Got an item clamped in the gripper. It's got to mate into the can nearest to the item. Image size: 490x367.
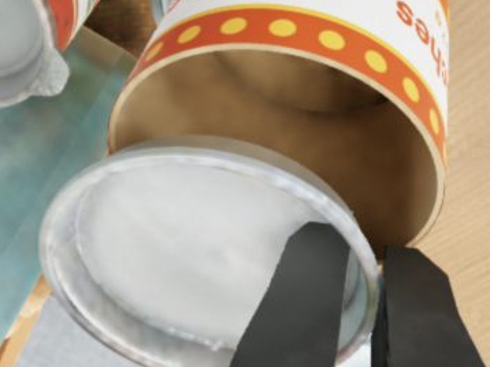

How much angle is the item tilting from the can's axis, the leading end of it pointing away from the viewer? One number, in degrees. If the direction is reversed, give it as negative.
7
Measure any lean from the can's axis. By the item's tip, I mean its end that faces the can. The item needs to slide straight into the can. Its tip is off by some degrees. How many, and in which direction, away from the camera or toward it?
7 degrees, away from the camera.
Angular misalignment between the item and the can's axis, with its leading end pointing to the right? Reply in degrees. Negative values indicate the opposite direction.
-1
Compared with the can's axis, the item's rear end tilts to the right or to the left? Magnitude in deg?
1 degree right
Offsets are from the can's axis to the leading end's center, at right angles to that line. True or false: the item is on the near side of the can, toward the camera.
False
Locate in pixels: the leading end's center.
(219, 249)
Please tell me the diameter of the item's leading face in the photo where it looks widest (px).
298
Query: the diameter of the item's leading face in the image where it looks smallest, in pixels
200
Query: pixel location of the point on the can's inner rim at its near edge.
(312, 57)
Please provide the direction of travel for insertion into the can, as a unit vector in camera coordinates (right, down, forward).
[0.15, -0.62, 0.77]
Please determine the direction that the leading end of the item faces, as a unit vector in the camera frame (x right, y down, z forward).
[0.10, -0.53, 0.84]
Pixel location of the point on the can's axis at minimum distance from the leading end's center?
(266, 201)
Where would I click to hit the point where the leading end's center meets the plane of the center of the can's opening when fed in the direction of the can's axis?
(227, 223)
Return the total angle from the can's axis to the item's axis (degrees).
7
